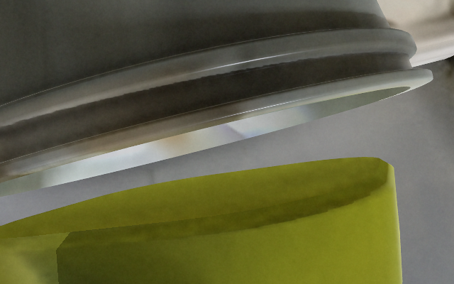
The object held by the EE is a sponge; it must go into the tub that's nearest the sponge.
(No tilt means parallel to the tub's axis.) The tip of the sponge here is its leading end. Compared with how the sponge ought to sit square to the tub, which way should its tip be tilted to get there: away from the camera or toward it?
Away from the camera

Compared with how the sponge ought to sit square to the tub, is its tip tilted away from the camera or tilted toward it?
Toward it

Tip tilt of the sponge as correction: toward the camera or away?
As correction, the tip should be tilted 2° away from the camera.

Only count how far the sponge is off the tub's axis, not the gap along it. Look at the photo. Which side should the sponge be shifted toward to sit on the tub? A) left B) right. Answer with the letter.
B

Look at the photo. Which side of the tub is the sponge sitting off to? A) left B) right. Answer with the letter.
A

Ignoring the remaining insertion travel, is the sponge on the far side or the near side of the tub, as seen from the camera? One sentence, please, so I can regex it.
It is on the near side.

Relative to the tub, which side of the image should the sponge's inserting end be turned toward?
Left

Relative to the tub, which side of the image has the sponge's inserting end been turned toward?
Right
